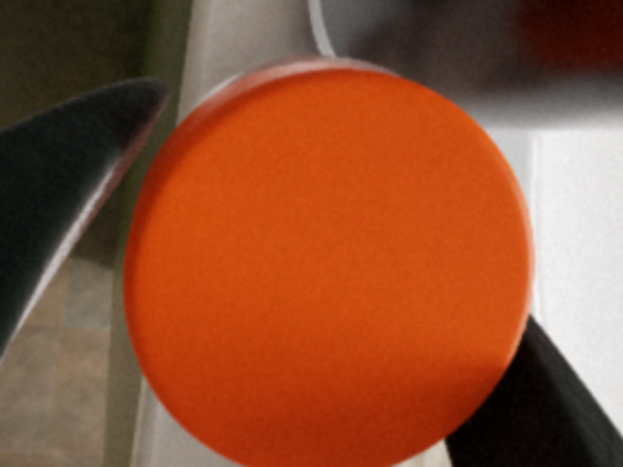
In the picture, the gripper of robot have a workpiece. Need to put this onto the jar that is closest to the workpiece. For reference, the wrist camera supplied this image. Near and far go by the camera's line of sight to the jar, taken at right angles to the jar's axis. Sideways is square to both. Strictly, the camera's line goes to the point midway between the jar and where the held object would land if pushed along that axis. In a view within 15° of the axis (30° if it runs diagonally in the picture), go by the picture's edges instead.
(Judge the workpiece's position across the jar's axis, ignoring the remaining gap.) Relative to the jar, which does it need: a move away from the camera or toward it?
away
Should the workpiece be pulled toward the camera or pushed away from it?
pushed
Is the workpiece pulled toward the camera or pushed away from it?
pulled
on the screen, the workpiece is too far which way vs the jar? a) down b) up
a
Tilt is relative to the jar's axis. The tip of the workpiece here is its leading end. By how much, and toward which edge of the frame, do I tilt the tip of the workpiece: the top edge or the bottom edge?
9° toward the bottom edge
